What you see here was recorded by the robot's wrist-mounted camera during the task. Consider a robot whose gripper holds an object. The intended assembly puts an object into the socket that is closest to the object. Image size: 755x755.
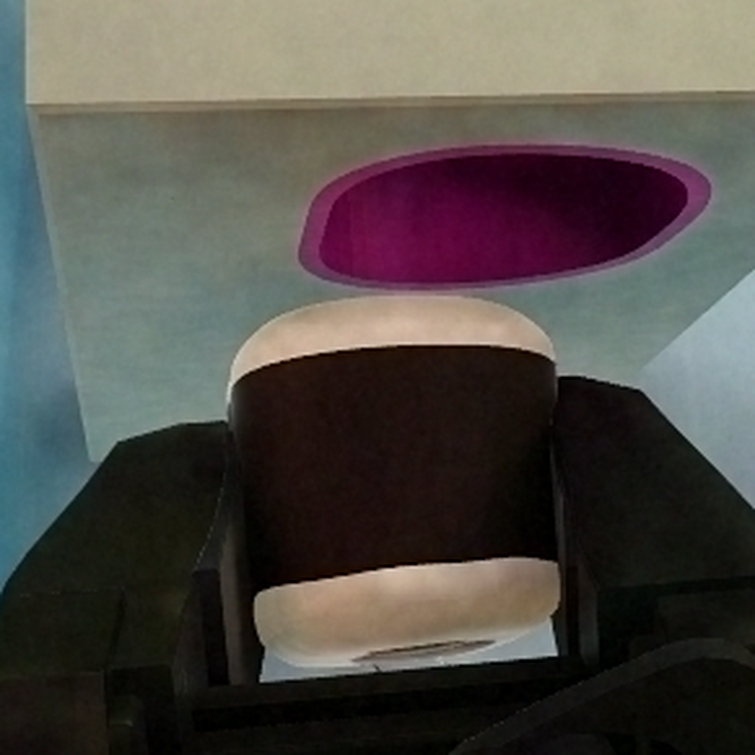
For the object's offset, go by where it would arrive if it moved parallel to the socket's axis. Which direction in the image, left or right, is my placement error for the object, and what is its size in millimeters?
Left, 13.3 mm
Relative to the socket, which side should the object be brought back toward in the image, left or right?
Right
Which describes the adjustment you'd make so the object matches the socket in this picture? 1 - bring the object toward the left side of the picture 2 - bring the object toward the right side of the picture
2
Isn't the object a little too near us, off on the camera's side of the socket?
No
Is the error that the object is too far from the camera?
Yes
